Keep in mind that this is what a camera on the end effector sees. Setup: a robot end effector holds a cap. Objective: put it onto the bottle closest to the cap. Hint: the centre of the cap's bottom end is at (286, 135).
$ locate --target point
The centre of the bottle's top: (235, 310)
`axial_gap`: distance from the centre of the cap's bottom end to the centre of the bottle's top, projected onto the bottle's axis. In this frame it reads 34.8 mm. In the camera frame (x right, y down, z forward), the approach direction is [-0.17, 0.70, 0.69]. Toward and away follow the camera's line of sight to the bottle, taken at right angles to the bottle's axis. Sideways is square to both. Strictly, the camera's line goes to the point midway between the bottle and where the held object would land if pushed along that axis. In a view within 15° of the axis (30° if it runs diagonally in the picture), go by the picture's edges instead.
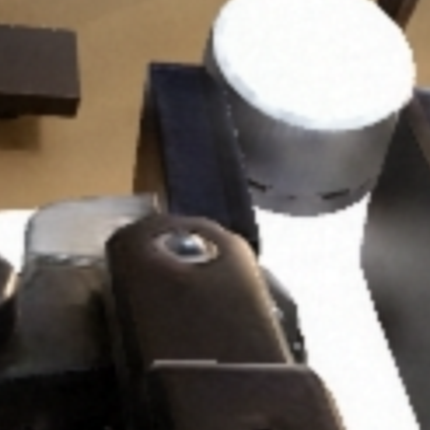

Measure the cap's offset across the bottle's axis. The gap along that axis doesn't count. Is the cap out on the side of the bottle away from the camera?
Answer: No
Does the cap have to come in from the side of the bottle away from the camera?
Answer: No
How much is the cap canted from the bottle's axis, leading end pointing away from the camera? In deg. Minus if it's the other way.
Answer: 2
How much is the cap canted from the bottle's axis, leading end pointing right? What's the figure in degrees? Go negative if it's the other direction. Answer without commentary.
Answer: 4
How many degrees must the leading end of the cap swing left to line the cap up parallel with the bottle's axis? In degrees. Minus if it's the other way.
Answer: 4
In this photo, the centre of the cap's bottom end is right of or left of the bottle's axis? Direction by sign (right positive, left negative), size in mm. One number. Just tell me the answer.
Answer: -3.0
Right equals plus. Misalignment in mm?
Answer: -3.0 mm
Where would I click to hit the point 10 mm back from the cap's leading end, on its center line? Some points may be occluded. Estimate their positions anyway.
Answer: (305, 74)
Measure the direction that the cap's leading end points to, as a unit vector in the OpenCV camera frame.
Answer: [-0.09, 0.70, 0.71]
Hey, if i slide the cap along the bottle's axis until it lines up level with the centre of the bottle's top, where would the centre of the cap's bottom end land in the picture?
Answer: (207, 313)
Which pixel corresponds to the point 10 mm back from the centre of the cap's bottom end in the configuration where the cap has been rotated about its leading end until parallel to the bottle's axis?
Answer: (313, 74)
